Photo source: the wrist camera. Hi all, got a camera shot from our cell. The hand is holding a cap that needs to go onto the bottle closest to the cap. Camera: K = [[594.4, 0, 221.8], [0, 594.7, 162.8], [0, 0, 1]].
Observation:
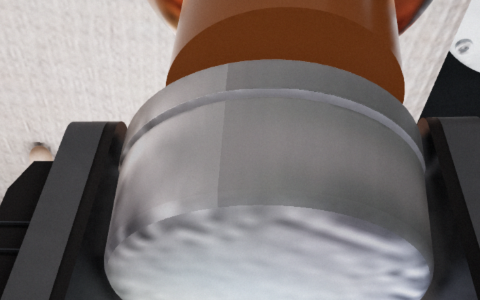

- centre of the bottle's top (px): x=282, y=103
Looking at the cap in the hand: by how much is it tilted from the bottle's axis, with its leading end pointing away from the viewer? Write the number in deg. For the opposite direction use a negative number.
-2
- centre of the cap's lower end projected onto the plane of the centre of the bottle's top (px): x=270, y=118
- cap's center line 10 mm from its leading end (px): x=269, y=226
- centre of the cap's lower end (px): x=269, y=163
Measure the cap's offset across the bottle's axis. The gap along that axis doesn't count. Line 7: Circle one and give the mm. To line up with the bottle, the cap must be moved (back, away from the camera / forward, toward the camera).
Forward, toward the camera, 3.1 mm
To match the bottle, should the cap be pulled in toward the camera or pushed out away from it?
Pulled in
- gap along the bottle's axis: 8.5 mm
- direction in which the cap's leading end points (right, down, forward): [0.05, -0.81, 0.58]
